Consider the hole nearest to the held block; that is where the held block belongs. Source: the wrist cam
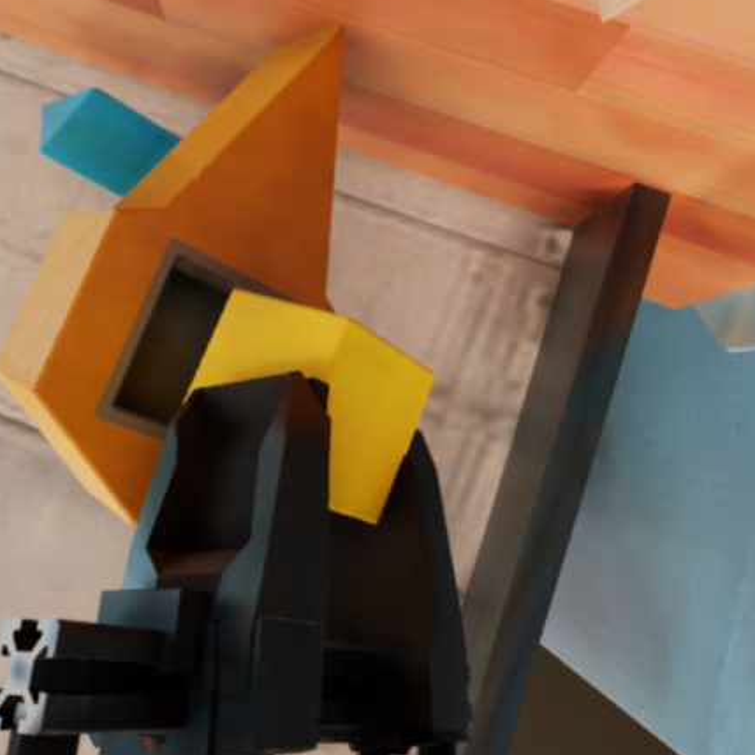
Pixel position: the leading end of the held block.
[251, 383]

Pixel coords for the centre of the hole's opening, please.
[211, 357]

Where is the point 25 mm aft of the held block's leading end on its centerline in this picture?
[349, 420]

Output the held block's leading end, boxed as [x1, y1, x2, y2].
[166, 286, 321, 471]

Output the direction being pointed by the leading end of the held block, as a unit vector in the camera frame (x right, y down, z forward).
[-0.71, -0.13, 0.69]

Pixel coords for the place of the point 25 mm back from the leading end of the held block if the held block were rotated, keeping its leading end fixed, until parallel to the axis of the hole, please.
[331, 408]

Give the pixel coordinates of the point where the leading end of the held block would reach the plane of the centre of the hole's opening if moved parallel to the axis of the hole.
[208, 370]

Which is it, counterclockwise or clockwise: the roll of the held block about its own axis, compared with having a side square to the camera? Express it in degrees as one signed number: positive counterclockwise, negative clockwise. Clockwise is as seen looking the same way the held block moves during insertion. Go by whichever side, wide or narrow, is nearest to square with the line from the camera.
-3

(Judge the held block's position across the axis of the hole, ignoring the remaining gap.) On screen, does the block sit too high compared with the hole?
No

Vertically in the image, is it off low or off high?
Low

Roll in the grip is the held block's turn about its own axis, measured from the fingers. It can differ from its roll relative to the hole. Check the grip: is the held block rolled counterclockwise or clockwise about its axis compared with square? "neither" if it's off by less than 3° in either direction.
neither

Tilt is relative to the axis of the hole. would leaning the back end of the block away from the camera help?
no

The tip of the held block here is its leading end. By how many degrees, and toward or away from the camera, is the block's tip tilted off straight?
12 degrees, toward the camera.
